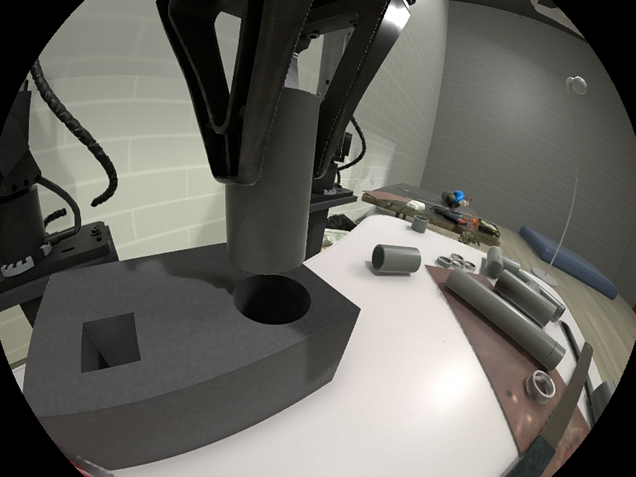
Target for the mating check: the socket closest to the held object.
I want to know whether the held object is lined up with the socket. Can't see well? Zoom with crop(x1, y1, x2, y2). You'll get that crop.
crop(120, 50, 470, 400)
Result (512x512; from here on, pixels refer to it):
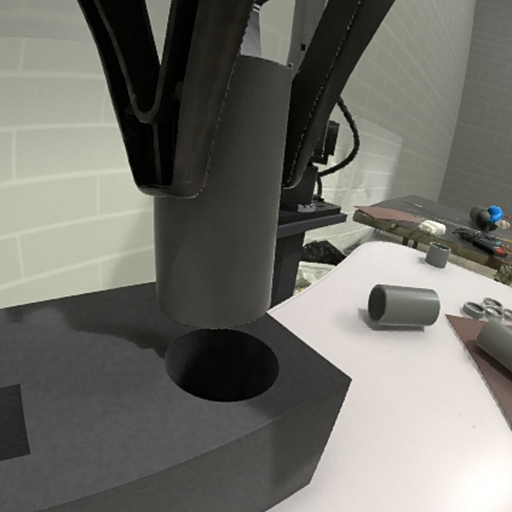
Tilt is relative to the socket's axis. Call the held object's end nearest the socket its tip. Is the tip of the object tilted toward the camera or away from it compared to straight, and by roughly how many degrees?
Toward the camera, 2°
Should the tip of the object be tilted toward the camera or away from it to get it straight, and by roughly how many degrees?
Away from the camera, 2°
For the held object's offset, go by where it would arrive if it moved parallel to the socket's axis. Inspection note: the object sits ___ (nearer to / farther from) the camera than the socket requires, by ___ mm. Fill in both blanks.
Farther from, 3.6 mm
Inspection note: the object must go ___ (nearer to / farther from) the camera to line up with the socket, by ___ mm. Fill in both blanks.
Nearer to, 3.6 mm
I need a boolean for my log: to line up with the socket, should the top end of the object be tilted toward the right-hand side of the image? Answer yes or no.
yes
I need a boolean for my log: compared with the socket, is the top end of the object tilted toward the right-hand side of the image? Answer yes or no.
no
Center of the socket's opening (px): (222, 360)
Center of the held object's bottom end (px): (213, 299)
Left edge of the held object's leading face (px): (158, 297)
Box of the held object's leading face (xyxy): [157, 277, 270, 330]
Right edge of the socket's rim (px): (279, 364)
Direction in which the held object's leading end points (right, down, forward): [-0.10, 0.92, 0.38]
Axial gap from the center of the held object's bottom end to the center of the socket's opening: 14.7 mm
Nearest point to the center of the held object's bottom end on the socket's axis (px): (226, 309)
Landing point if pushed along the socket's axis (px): (210, 350)
